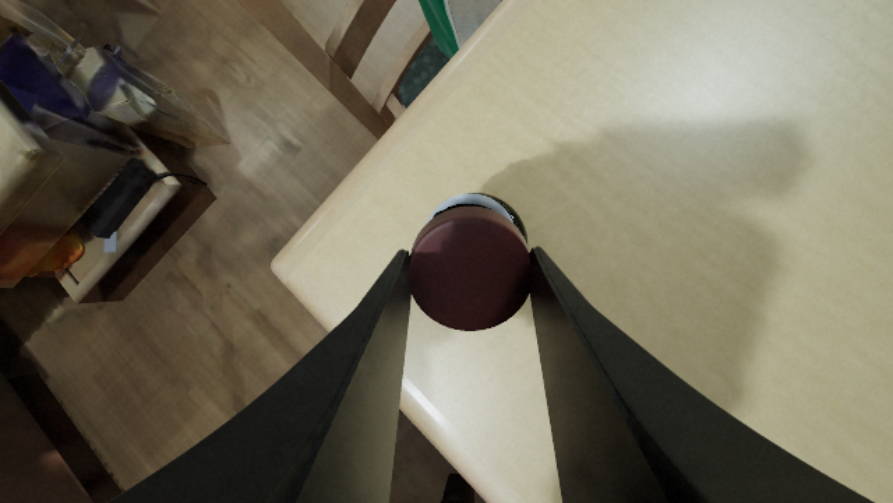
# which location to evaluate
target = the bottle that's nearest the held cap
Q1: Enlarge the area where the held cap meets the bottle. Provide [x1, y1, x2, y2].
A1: [320, 110, 610, 400]
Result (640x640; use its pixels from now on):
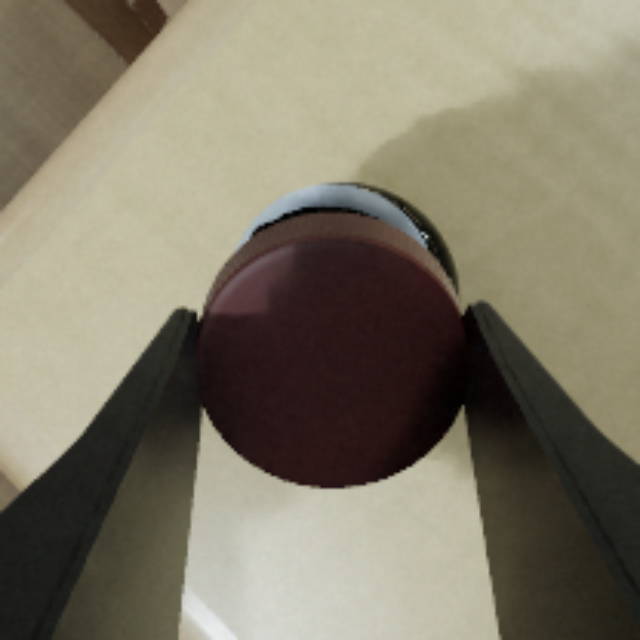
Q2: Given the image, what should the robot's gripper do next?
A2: Tilt the held cap's back end 6 degrees left and 25 degrees toward the top of the picture, pivoting on its leading end. Shift the held cap 1.8 mm left and 9.3 mm toward the top of the picture. Then slide it straight on.
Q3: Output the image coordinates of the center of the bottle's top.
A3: (328, 287)
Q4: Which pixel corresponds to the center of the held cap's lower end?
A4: (330, 339)
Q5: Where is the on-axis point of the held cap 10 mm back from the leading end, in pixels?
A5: (331, 367)
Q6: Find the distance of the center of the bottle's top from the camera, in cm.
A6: 14.6 cm
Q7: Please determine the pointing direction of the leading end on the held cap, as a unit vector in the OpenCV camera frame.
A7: [0.05, -0.36, 0.93]
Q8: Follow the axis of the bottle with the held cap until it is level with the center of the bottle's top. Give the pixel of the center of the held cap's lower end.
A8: (339, 341)
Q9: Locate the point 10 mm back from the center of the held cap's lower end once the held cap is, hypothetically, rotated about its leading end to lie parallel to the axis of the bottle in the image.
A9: (323, 337)
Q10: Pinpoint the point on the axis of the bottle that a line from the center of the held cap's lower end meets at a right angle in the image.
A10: (319, 279)
